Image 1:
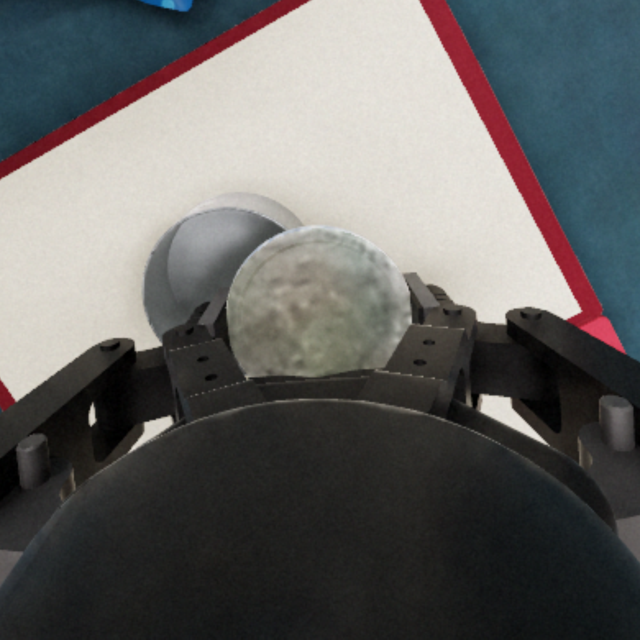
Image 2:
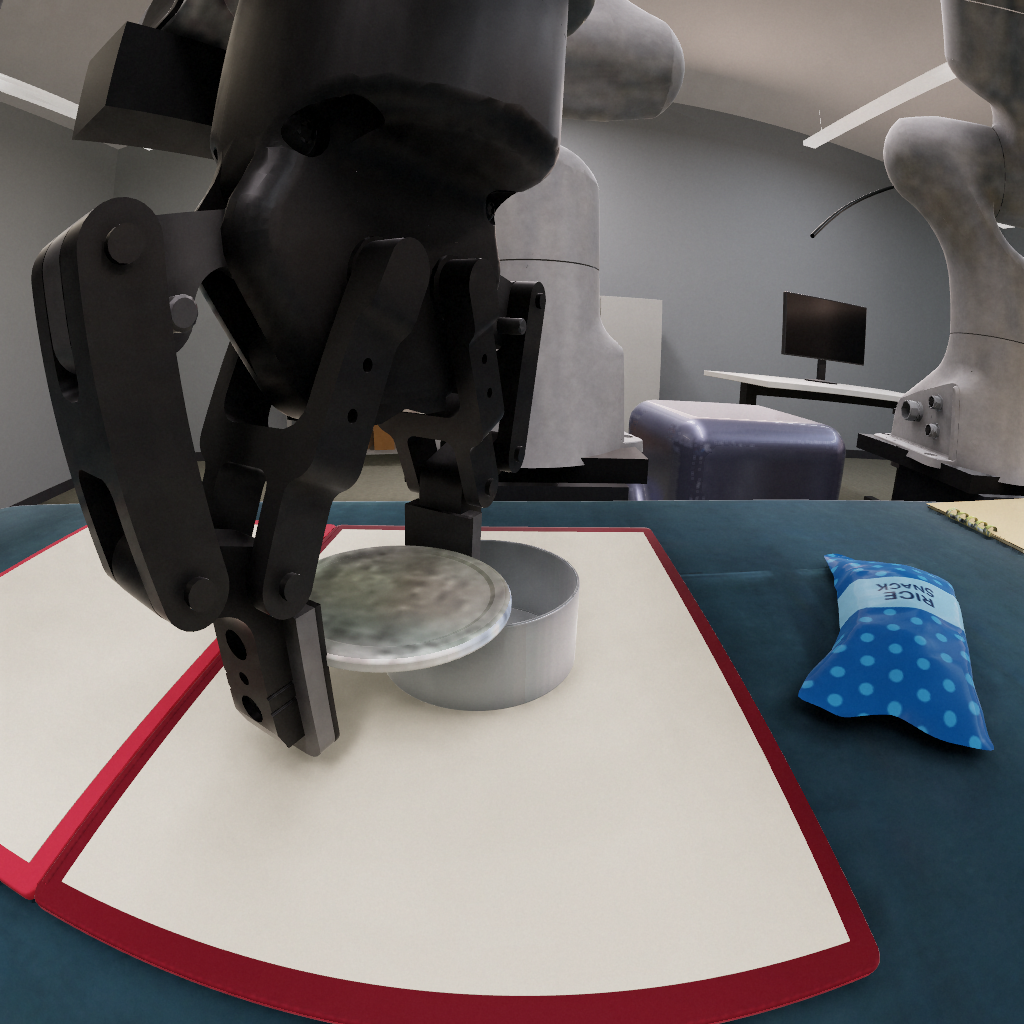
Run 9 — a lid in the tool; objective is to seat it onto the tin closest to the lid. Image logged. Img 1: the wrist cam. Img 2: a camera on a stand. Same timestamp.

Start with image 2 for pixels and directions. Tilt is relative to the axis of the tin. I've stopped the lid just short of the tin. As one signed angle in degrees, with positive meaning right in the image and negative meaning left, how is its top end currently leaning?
2°

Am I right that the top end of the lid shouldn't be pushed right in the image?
Yes

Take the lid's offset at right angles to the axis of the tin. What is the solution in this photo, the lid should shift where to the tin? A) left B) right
B

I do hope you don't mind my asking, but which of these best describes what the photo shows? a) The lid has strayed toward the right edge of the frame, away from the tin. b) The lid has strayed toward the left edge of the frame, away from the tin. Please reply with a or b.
b

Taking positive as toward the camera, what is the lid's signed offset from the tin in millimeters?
+18 mm
